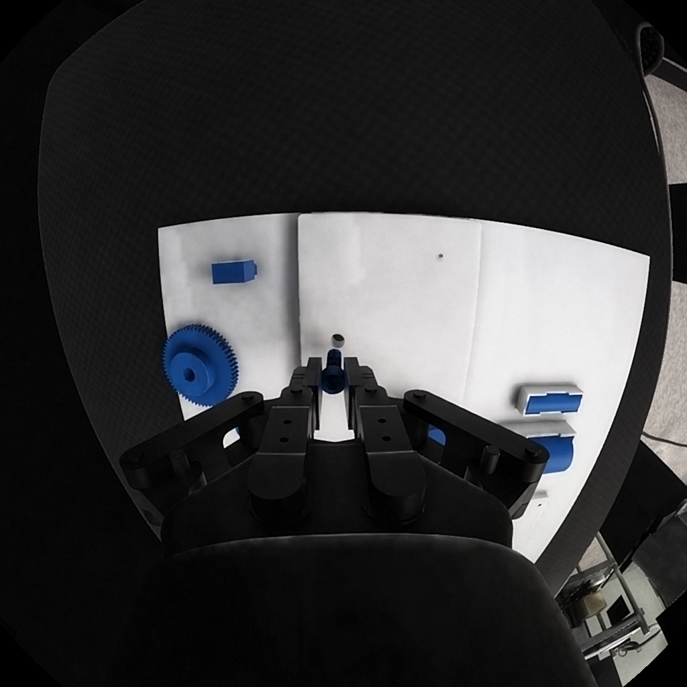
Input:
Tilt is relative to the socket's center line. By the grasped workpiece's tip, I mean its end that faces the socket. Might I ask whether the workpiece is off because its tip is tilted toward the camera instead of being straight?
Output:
Yes

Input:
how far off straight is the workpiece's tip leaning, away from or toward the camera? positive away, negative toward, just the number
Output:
-10°

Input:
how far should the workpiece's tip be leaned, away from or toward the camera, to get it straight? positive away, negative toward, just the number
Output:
+10°

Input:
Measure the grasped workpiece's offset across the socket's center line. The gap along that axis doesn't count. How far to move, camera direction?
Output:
4.3 mm toward the camera.

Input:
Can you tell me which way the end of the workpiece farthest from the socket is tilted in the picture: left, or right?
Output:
Right
